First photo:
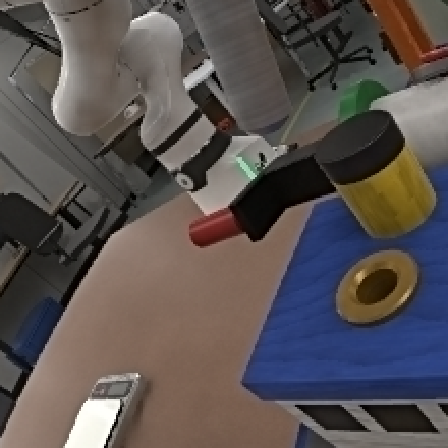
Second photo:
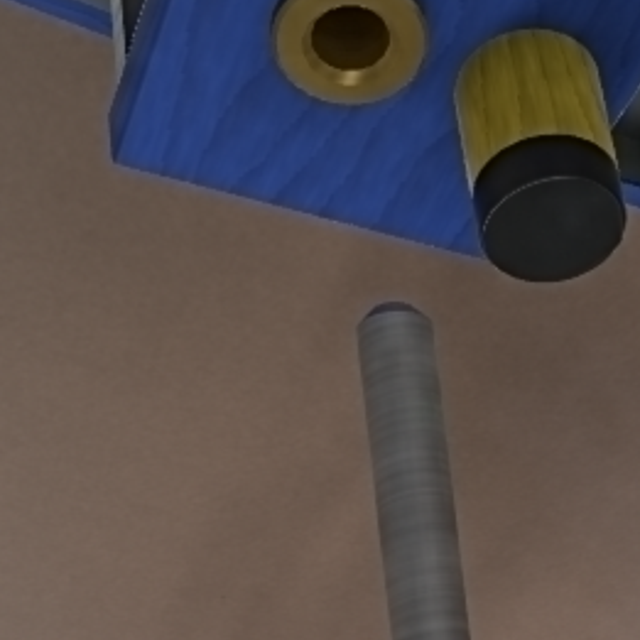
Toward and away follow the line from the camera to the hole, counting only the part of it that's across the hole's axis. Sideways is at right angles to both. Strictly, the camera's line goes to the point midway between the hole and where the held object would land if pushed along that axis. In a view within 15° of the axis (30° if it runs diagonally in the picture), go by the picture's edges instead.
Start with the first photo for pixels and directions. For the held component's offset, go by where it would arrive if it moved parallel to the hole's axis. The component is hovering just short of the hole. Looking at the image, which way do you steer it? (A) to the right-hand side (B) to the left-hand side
B
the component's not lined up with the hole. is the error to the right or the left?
to the right
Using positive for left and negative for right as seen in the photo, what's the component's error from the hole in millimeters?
-1.6 mm
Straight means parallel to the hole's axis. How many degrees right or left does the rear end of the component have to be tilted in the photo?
15° left.
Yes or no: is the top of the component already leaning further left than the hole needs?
no
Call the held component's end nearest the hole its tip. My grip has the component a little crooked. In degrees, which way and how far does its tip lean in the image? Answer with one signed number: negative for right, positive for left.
15°
